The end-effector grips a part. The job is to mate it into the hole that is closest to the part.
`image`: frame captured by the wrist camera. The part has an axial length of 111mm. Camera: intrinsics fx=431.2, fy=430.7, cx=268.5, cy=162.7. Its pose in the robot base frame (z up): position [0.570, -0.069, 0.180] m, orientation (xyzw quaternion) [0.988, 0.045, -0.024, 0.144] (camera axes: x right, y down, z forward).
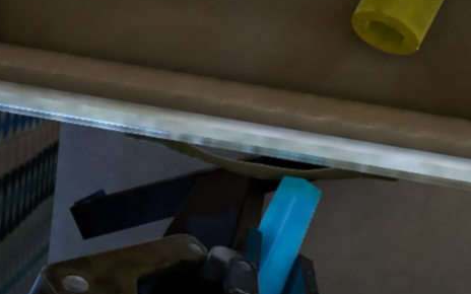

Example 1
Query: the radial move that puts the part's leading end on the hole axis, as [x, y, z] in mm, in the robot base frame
[0.2, -1.1, -2.3]
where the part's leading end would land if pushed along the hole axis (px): [384, 31]
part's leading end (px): [302, 186]
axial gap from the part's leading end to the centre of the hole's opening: 91.3 mm

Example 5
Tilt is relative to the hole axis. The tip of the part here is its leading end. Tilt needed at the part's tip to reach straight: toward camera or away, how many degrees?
Toward, 21°

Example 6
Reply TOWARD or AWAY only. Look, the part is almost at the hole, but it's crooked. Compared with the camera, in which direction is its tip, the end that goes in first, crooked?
AWAY
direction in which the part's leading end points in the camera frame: [0.39, -0.80, 0.46]

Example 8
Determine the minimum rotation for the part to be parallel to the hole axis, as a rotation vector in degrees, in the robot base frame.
[20, -9, 0]

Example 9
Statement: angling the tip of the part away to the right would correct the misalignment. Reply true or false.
true

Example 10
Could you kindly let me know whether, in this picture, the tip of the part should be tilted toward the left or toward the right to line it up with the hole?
The tip should be tilted toward the right.

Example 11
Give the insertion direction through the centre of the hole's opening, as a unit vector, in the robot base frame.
[0.39, 0.84, -0.37]

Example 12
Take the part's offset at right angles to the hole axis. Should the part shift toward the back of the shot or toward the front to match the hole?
Toward the back
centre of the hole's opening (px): [384, 33]
